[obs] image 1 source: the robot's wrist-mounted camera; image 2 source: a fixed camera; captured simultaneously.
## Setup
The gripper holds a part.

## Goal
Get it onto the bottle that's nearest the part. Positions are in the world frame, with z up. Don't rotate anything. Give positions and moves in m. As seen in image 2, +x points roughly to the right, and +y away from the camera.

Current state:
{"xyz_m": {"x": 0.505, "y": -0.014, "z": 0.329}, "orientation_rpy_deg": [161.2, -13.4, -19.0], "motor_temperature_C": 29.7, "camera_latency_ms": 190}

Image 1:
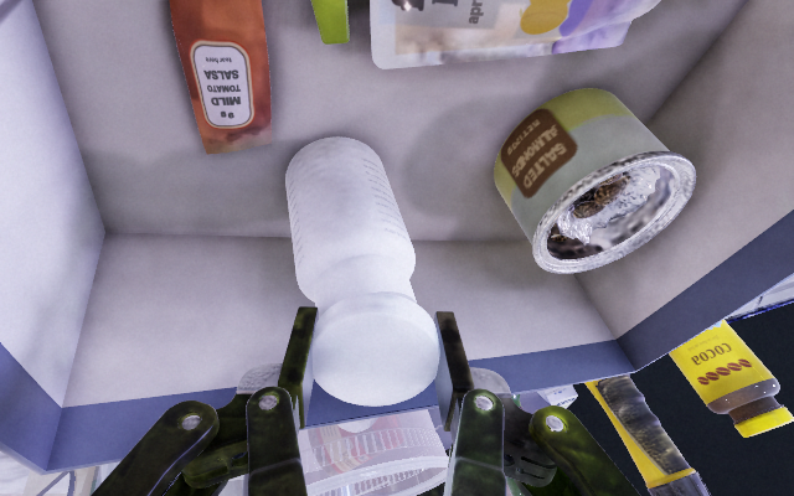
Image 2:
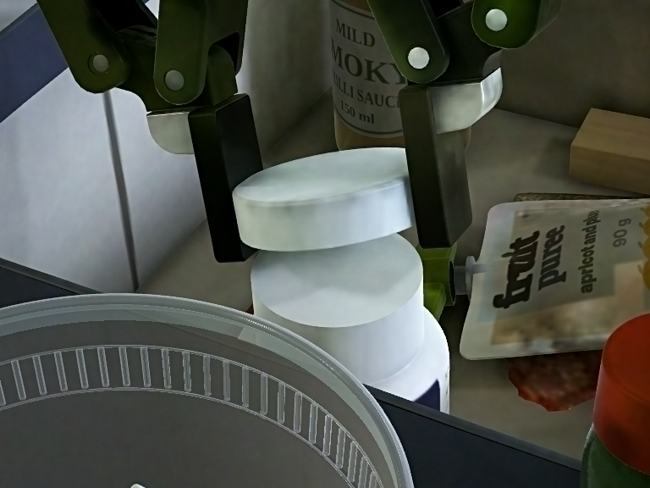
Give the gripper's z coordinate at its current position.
0.329 m
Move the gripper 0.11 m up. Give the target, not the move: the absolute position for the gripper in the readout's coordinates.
{"x": 0.505, "y": -0.014, "z": 0.439}
